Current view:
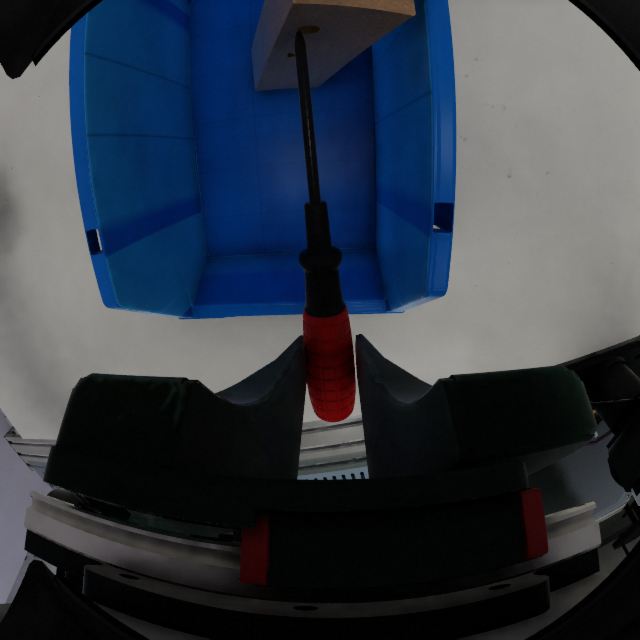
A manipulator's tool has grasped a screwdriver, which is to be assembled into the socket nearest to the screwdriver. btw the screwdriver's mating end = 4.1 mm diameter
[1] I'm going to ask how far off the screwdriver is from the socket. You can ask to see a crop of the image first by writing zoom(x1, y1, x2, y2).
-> zoom(260, 0, 360, 100)
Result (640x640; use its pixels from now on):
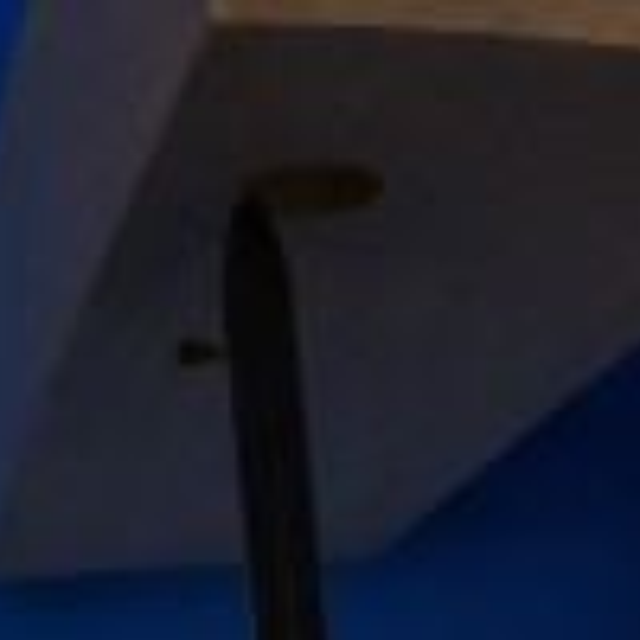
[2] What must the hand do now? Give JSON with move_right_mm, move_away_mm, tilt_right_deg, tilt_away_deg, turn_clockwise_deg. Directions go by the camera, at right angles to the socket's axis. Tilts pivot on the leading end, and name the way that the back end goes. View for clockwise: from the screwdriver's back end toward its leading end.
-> {"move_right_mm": 3.4, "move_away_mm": 4.0, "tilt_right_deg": 0, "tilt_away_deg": -2, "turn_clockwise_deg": 0}
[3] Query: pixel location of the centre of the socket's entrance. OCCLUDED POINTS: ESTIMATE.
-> x=308, y=190
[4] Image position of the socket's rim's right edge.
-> x=384, y=185
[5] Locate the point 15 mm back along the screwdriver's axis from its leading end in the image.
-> x=271, y=439
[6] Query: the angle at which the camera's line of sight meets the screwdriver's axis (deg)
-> 68
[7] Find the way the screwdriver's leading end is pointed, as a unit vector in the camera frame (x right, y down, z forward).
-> [-0.09, -0.87, -0.48]
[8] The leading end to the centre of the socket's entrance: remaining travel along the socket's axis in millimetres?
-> 2.1 mm
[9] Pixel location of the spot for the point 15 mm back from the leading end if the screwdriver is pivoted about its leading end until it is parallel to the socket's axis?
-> x=269, y=437
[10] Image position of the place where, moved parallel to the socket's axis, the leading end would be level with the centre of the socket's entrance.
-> x=244, y=170
